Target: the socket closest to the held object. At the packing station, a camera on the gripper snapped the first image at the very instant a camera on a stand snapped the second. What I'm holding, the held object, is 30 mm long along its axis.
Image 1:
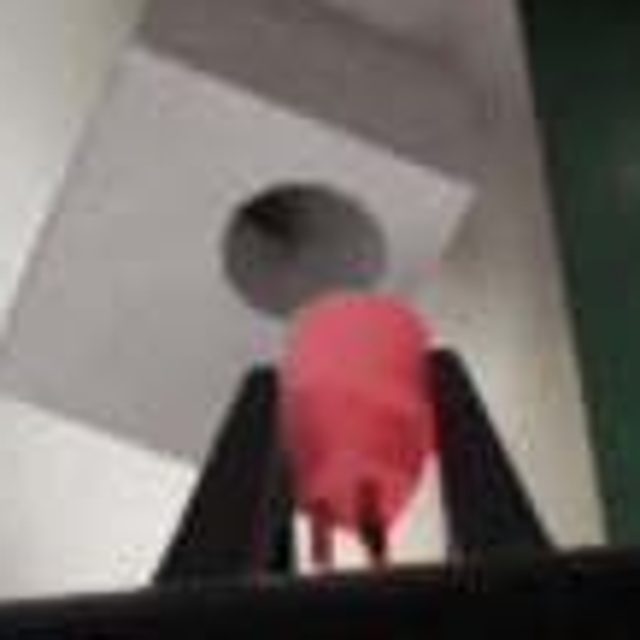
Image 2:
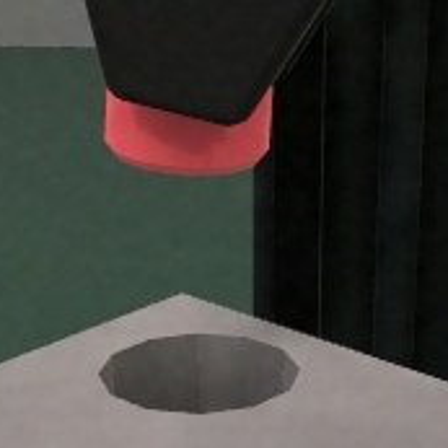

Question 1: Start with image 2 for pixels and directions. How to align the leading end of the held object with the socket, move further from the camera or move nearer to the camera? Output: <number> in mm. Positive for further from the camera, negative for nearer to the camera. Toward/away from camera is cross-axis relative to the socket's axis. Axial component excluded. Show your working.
Image 2: leading end at [186, 153], socket at [199, 371]
Image 1: leading end at [355, 345], socket at [303, 255]
Let g be the gap along the axis, d the offset away from image 2's camera, and s the offset to the right in image 2
s ≈ -0.9 mm
In image 2 it looks 23.4 mm out along the axis: 0.92 g + 0.4 d = 23.4
In image 1 it looks 6.7 mm across the axis (right is positive): 0.91 d + 0.42 s = 6.7
Solving: g = 22.1 mm, d = 7.8 mm
=> -7.8
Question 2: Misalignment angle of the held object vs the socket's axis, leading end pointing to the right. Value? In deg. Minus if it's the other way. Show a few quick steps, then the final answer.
Leading end at [186, 153]
10 mm back along its center line: [191, 59]
If it were straight, that would be at [184, 59]
The difference has a component of 7.1 px to the right
At about 9.57 px/mm, that's 7.1 / 9.57 = 0.7 mm
Its back end leans asin(0.7 / 10) = 4° that way, so its leading end points to the left
=> -4
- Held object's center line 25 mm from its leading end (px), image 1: [358, 525]
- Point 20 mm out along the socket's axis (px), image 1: [294, 356]
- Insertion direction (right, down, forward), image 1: [0.02, -0.40, 0.92]
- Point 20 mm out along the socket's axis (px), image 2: [195, 194]
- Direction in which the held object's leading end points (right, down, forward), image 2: [-0.05, 0.88, 0.47]
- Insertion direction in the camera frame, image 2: [0.02, 0.88, 0.47]
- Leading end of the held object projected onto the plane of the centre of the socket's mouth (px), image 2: [190, 344]
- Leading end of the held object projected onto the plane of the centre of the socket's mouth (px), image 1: [358, 233]
